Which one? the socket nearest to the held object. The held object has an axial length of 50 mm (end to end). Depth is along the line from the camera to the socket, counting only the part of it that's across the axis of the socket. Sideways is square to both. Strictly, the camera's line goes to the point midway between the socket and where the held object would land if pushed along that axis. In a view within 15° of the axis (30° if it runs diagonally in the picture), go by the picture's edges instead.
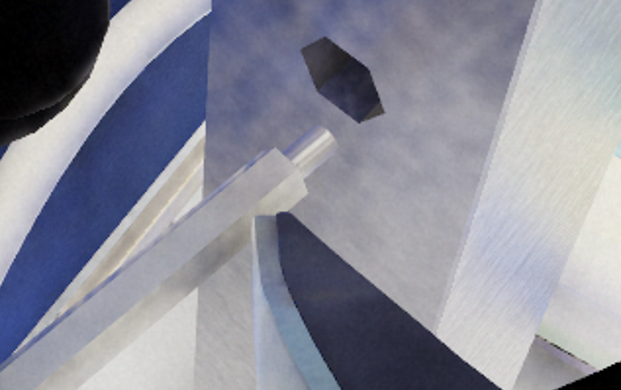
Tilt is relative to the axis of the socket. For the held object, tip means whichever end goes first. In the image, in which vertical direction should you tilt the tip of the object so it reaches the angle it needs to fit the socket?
Up
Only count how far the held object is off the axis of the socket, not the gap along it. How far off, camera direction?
2 mm too far from the camera.
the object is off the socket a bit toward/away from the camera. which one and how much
away, 2 mm
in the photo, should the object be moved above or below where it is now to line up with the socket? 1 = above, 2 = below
1
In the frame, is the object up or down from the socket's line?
It's down from the line in the frame.
